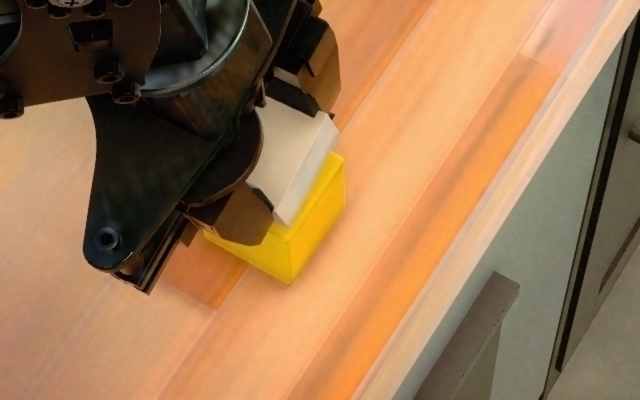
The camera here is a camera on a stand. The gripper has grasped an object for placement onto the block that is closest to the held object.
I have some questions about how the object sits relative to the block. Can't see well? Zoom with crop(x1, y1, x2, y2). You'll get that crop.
crop(160, 40, 420, 300)
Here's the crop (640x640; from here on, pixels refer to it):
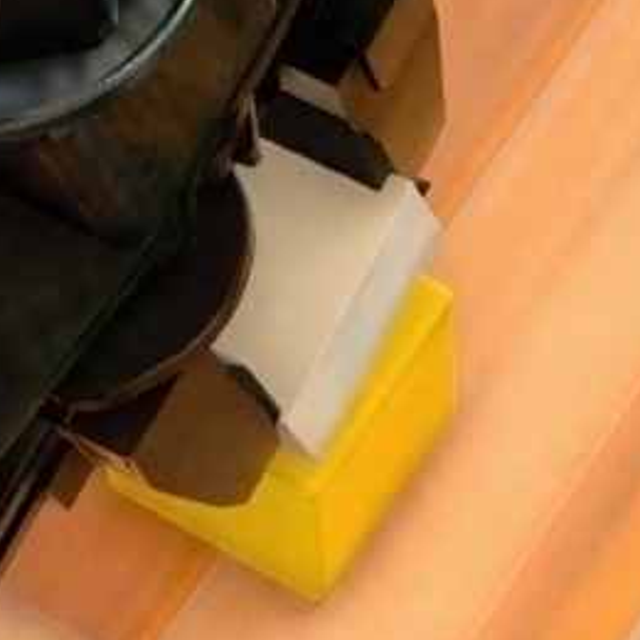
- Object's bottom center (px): x=265, y=295
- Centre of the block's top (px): x=270, y=329
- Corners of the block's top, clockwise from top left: x=230, y=166, x=458, y=288, x=312, y=499, x=81, y=371
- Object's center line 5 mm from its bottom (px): x=253, y=280
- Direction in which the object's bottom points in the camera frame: [0.23, 0.30, 0.93]
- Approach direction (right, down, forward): [0.03, 0.45, 0.89]
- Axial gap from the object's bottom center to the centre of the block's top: 8.6 mm
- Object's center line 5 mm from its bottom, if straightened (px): x=262, y=273
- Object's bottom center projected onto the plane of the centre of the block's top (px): x=269, y=332
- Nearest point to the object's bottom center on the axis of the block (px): x=266, y=292
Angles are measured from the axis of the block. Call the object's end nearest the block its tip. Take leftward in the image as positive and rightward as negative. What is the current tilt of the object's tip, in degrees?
-13°
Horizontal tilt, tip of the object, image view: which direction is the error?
Right
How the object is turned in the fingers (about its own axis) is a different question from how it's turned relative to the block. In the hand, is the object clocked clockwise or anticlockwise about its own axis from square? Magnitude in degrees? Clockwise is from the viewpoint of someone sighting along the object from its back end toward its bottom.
2° anticlockwise
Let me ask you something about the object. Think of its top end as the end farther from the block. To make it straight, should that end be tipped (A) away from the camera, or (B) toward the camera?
A
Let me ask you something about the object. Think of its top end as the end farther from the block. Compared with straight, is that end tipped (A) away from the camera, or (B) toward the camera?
B
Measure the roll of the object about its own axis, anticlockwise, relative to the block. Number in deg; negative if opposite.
3
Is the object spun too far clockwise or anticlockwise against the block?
anticlockwise
